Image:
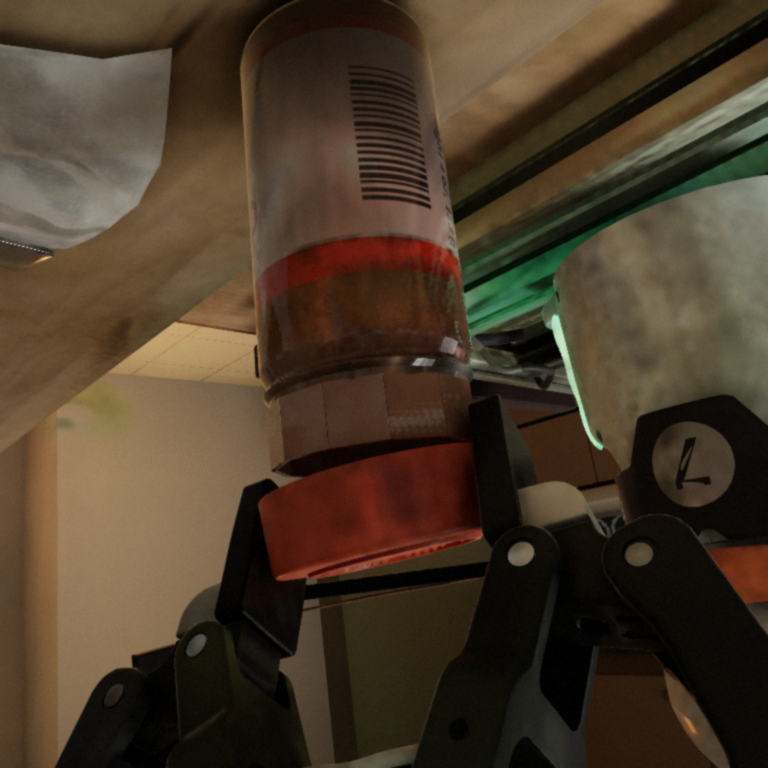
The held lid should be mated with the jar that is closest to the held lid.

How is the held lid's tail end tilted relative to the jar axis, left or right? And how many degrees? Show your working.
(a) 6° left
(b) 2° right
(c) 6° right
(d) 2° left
Leading end at (379, 478)
10 mm back along its center line: (389, 521)
If it were straight, that would be at (384, 522)
The difference has a component of 4.5 px right
At about 4.38 px/mm, that's 4.5 / 4.38 = 1.0 mm
Its tail end leans asin(1.0 / 10) = 6° that way, so its leading end points left
Answer: c
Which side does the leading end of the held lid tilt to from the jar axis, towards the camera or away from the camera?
Away
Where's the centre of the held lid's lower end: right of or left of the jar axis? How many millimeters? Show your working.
Leading end at (379, 478), jar at (377, 459)
Gap along the axis ≈ 5.0 mm
Pushed straight on, it lands at (376, 457)
Its miss has a component of 0.5 px left
Scale that way ≈ 4.22 px/mm
Offset = 0.5 / 4.22 = 0.1 mm
Answer: Left, 0.1 mm
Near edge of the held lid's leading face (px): (376, 455)
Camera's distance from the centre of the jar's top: 16.6 cm
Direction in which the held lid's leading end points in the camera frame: [-0.23, -0.93, 0.28]
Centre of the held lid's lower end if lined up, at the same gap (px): (380, 480)
